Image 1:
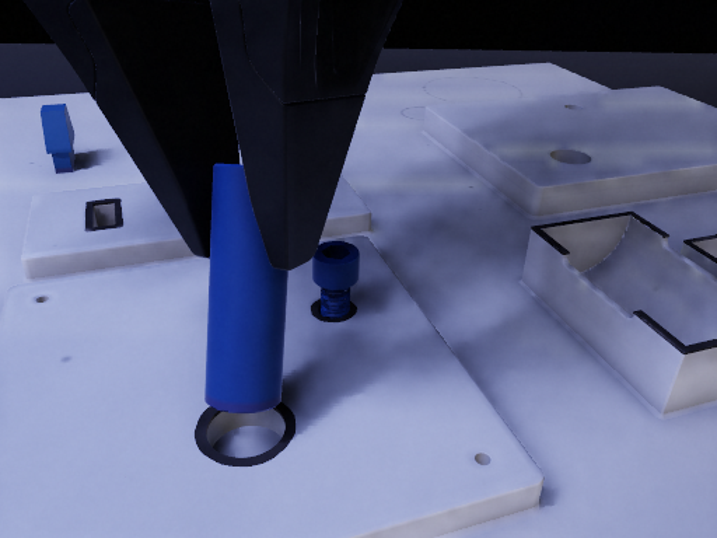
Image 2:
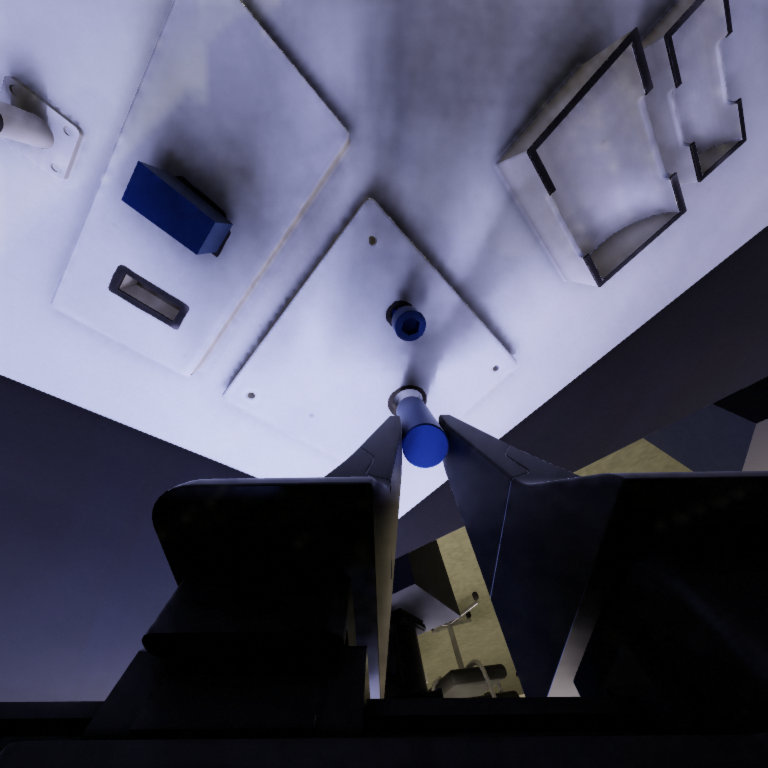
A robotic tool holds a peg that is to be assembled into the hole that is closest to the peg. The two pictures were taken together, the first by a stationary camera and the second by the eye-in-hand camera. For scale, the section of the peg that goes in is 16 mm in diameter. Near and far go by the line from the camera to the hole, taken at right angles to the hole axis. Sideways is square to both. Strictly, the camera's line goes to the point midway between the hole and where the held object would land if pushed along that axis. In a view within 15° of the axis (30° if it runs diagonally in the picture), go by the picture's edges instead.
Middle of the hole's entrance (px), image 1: x=246, y=427
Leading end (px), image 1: x=243, y=401
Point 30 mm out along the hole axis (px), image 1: x=236, y=316
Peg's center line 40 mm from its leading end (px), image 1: x=251, y=212
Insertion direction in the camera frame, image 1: [-0.03, 0.85, 0.52]
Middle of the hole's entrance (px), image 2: x=407, y=402
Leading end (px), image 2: x=411, y=411
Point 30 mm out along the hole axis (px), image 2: x=423, y=438
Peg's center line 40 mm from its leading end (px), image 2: x=421, y=436
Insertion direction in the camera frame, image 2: [-0.15, -0.49, 0.86]
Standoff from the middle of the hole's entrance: 8.0 mm
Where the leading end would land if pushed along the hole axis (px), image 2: x=407, y=402
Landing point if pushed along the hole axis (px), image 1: x=245, y=428
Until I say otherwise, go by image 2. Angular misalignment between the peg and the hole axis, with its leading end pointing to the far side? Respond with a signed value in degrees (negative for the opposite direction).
24
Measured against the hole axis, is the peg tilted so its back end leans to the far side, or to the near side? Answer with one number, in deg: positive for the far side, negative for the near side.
-24
